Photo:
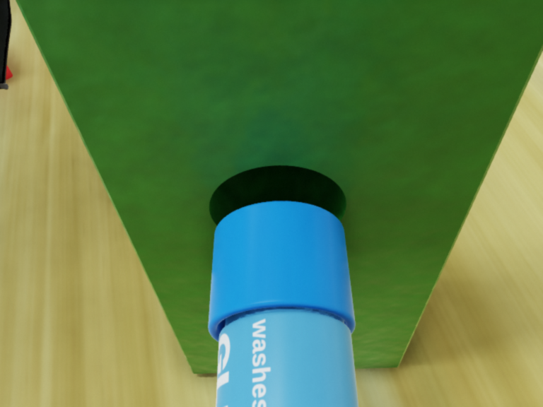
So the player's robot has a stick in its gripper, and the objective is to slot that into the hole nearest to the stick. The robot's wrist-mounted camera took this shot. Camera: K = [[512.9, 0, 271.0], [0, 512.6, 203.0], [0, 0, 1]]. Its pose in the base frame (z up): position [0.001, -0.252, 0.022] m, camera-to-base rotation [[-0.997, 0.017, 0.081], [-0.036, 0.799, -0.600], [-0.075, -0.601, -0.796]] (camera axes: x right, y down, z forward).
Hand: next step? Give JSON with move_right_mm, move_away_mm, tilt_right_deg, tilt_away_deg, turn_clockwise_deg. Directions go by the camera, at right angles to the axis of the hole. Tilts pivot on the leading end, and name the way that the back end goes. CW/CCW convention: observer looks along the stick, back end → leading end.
{"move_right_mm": -0.1, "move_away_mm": -2.7, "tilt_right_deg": 0, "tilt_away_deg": -3, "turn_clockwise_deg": 0}

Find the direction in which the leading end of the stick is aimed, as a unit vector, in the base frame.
[0.05, -1.00, 0.06]

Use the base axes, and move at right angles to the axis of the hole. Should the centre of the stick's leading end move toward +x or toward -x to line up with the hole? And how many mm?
0.0 mm

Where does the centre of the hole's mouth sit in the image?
[277, 209]

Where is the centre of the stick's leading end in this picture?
[279, 234]

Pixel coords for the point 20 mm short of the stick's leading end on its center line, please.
[281, 328]

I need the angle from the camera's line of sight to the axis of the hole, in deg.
54

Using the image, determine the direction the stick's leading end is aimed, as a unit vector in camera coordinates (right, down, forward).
[-0.01, -0.83, 0.56]

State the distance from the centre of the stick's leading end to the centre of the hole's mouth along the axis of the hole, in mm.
4.4

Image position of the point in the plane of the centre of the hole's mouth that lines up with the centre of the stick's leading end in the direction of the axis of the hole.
[278, 217]
